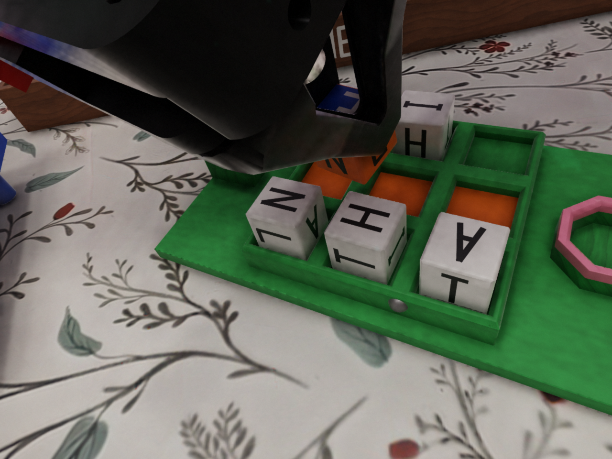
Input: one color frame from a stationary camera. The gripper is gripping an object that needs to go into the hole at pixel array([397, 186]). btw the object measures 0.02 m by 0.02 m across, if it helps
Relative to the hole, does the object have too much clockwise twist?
Yes.

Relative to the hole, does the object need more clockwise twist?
No.

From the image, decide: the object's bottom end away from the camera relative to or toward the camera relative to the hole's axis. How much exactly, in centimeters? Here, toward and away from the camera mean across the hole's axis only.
toward, 0.5 cm

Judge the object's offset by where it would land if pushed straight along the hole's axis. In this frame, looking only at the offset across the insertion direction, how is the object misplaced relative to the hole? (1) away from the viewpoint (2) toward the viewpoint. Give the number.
2

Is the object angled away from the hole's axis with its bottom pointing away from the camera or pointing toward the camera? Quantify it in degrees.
away, 7°

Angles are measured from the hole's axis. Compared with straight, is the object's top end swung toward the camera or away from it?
The top end is swung toward the camera.

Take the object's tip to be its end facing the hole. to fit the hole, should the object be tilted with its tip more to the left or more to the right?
left

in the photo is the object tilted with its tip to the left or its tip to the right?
right

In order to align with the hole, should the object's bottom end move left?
no

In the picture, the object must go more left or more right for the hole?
More right

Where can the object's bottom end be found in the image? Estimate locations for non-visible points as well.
[357, 155]

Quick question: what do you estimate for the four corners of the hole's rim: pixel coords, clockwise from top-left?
[378, 160], [438, 171], [419, 216], [356, 202]

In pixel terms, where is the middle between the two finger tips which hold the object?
[356, 124]

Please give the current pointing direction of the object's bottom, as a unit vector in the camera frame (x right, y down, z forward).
[0.30, 0.53, 0.79]

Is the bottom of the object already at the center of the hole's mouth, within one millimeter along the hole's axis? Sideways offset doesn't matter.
no

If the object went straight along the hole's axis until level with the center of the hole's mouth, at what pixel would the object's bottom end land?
[362, 199]

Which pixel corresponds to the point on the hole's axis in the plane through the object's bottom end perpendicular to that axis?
[396, 141]

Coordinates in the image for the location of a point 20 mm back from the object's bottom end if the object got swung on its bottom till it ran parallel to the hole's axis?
[351, 103]

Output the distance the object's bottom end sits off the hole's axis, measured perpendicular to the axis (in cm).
1.4 cm

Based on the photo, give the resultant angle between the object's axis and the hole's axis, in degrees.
9°
